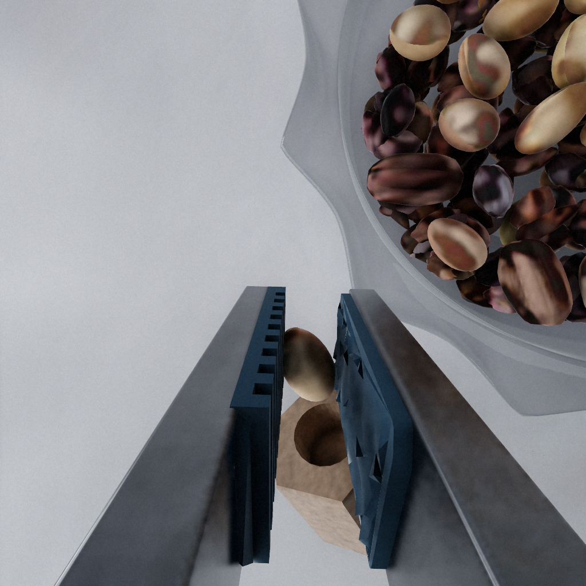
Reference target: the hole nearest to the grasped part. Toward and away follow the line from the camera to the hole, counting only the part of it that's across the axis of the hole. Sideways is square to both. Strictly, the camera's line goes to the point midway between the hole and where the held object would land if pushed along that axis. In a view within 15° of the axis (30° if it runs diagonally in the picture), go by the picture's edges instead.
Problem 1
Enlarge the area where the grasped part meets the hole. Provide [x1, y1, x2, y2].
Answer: [230, 300, 430, 500]
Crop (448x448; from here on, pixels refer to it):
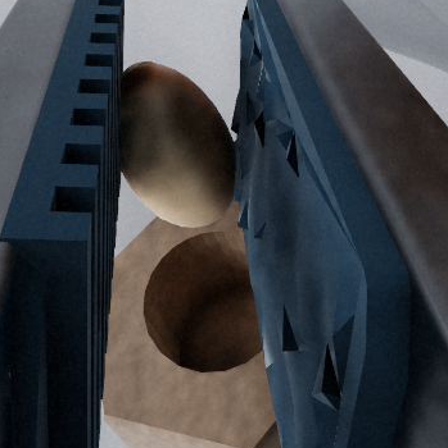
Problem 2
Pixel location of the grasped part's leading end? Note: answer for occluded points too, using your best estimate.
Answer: (203, 213)
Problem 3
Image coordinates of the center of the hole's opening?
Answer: (211, 296)
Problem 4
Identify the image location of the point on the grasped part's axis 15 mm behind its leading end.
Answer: (156, 108)
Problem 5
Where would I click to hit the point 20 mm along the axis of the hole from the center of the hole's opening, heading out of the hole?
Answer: (146, 188)
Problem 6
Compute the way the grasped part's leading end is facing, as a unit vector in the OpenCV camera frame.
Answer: [0.37, 0.85, 0.37]
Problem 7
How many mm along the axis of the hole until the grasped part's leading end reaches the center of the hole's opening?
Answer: 10 mm
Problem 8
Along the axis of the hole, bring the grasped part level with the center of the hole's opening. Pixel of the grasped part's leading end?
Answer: (232, 266)
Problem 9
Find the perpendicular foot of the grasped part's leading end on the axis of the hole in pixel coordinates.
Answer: (179, 244)
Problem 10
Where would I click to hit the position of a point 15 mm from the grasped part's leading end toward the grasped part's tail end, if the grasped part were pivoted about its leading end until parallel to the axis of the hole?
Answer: (154, 122)
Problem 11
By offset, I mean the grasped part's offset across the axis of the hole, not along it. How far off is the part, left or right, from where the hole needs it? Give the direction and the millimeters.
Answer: 4 mm right
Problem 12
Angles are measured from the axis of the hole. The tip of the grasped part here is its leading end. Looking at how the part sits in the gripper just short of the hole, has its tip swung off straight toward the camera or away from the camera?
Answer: Its tip has swung 7° toward the camera.
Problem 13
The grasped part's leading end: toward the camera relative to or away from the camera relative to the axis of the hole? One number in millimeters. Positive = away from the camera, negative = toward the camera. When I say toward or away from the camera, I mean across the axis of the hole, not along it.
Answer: 2
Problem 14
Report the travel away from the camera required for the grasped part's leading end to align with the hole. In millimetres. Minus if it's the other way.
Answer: -2
